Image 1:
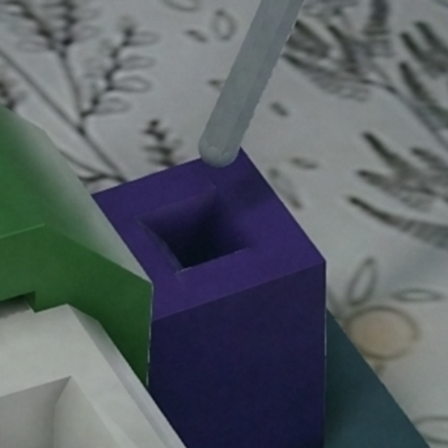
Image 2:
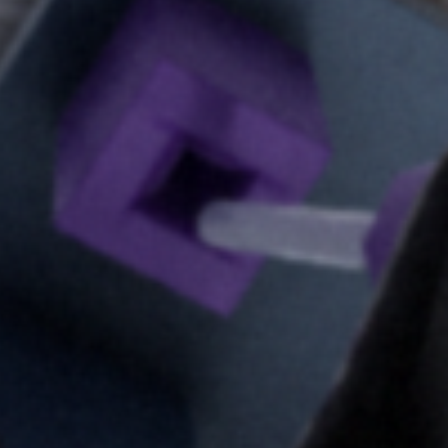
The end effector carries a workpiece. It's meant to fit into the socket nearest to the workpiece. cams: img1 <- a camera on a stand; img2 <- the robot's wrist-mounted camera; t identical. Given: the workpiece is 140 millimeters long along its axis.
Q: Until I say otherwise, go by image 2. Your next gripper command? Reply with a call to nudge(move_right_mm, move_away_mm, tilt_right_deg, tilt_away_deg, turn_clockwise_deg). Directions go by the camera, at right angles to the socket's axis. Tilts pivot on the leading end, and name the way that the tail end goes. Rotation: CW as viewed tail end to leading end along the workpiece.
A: nudge(-2.0, 0.7, -14, 21, 0)
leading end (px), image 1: x=211, y=163
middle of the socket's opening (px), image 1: x=195, y=230
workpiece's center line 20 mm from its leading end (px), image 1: x=267, y=37
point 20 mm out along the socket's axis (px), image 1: x=194, y=117
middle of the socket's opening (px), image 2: x=194, y=189
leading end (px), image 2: x=214, y=222
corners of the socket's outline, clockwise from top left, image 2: x=179, y=131, x=255, y=172, x=208, y=245, x=132, y=205
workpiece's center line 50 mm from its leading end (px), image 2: x=336, y=238
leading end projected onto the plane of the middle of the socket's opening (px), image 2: x=210, y=182
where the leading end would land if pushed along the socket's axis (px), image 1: x=211, y=232
